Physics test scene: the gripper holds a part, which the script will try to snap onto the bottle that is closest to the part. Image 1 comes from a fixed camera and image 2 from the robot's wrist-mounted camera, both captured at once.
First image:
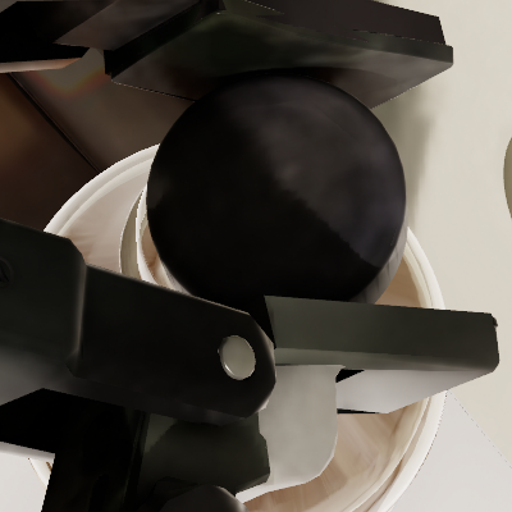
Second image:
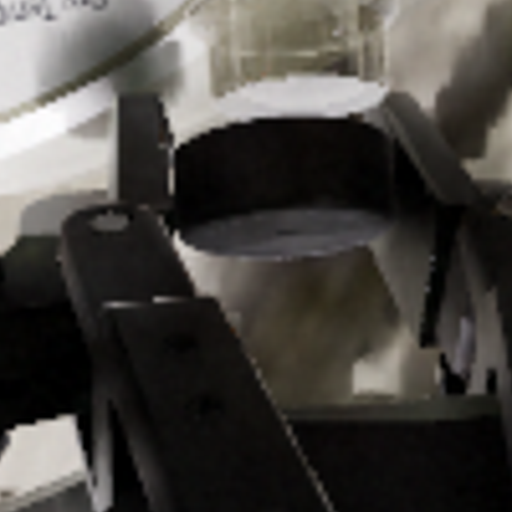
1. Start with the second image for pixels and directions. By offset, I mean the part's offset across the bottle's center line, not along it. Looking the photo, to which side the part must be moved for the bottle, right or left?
Right

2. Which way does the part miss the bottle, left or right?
left

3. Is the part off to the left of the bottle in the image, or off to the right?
It's off to the left.

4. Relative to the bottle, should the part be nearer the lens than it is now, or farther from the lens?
Nearer

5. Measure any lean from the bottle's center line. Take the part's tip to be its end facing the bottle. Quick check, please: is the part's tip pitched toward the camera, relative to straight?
No

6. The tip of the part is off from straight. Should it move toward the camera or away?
toward
